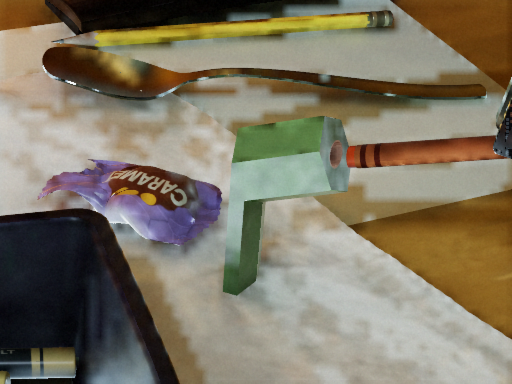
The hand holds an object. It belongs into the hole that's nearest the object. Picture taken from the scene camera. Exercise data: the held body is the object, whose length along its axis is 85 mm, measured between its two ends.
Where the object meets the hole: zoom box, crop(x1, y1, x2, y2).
crop(270, 80, 450, 260)
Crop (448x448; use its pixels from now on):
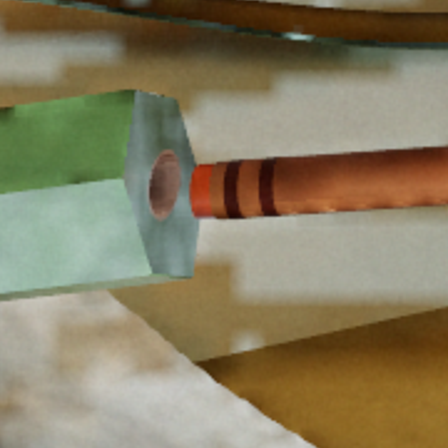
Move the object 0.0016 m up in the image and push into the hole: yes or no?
No. Swing the object's rear end 3° up in the image and 12° closer to the camera, pivoting on its leading end. Then make that move, and slide it straight in.
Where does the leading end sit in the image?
[194, 192]
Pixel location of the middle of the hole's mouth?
[164, 184]
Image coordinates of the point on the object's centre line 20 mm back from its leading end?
[335, 182]
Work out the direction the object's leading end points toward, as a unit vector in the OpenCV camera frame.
[-0.97, 0.06, 0.24]
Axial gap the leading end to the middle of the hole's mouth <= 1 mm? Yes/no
no
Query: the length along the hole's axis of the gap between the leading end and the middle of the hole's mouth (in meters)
0.0043
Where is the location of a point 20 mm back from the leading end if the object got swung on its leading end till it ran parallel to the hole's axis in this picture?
[328, 175]
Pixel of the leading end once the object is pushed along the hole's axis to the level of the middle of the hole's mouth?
[166, 196]
